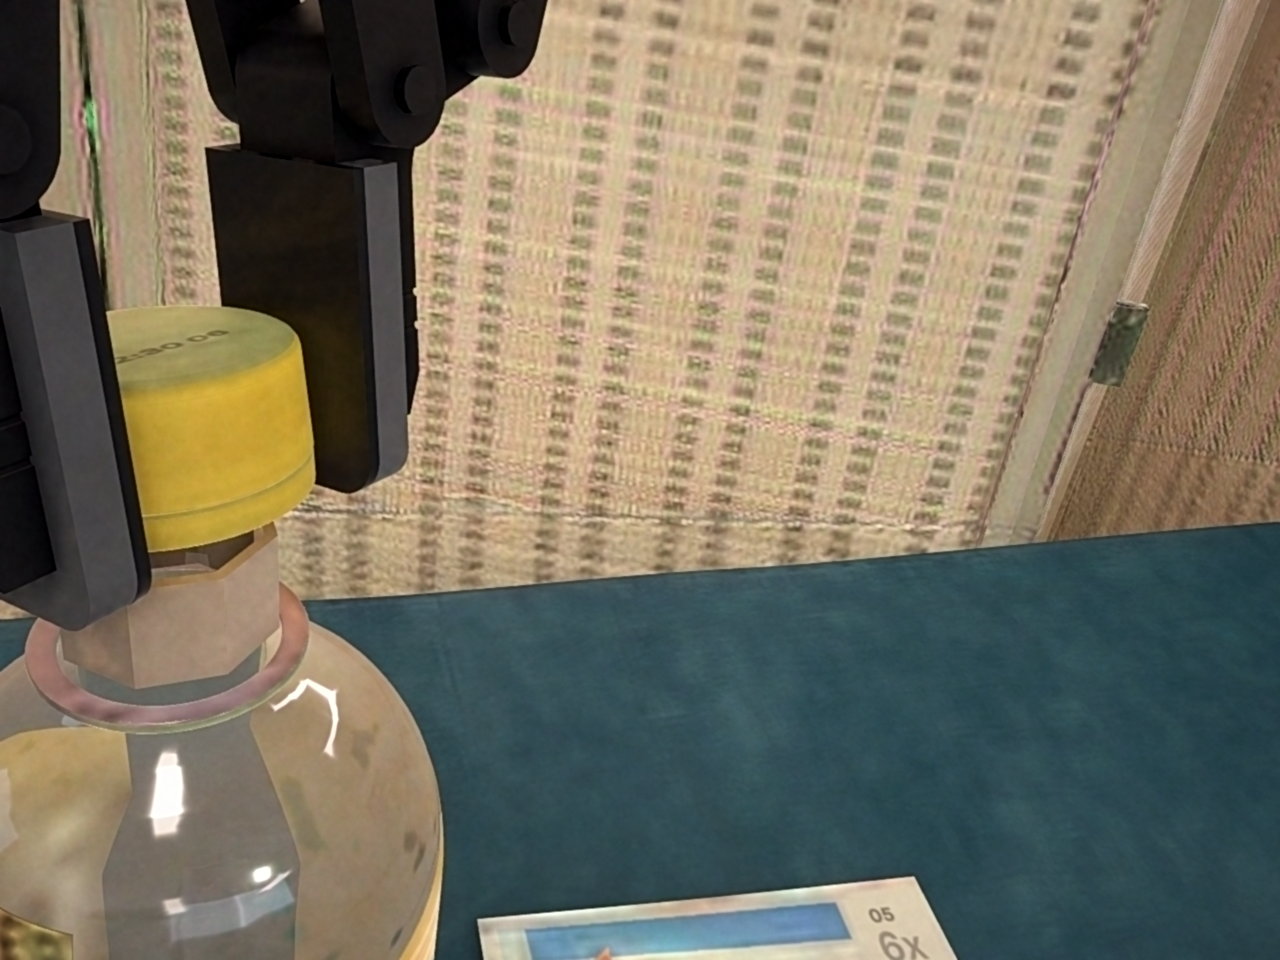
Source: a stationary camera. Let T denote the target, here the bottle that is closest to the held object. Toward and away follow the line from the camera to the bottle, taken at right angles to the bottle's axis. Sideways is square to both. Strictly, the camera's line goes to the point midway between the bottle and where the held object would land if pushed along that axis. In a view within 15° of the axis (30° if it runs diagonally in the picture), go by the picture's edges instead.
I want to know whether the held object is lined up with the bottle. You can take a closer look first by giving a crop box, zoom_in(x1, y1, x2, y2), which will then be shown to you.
zoom_in(0, 240, 420, 660)
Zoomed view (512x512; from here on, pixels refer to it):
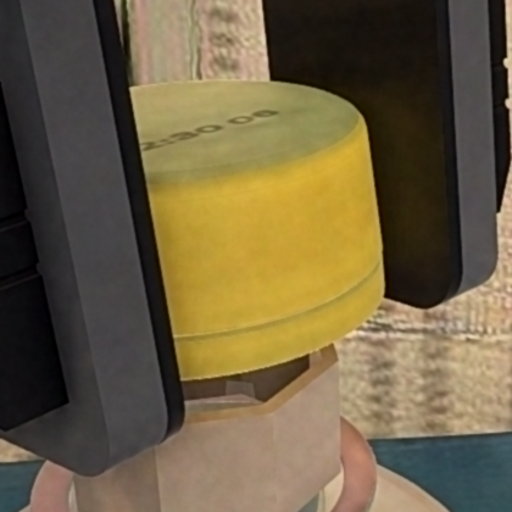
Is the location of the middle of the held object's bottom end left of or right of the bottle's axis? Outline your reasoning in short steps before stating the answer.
Lower end at (212, 306), bottle at (200, 346)
Gap along the axis ≈ 5.2 mm
Pushed straight on, it lands at (215, 354)
Its miss has a component of 15.0 px right
Scale that way ≈ 11.69 px/mm
Offset = 15.0 / 11.69 = 1.3 mm
So: Right
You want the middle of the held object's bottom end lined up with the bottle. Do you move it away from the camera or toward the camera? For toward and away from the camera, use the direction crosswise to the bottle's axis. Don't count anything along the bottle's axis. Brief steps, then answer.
Lower end at (212, 306), bottle at (200, 346)
Gap along the axis ≈ 5.2 mm
Pushed straight on, it lands at (215, 354)
Its miss has a component of 8.7 px toward the camera
Scale that way ≈ 6.07 px/mm
Offset = 8.7 / 6.07 = 1.4 mm
So: Away
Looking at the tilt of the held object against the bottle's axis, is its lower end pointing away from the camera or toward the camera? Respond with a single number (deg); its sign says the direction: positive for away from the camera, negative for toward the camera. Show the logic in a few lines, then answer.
If it were straight, the held object would be seen about 58° from end-on
It's seen about 67° from end-on
Its upper end leans 67 - 58 = 9° away from the camera, so its lower end points toward the camera
So: -9
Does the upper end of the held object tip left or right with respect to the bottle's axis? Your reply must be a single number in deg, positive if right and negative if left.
-4
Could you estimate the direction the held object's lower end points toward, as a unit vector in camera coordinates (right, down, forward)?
[-0.02, 0.91, 0.40]
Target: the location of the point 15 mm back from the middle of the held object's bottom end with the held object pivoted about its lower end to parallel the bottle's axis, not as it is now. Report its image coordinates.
(201, 157)
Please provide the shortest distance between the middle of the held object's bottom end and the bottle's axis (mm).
1.9 mm
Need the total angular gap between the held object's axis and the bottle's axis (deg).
10 degrees
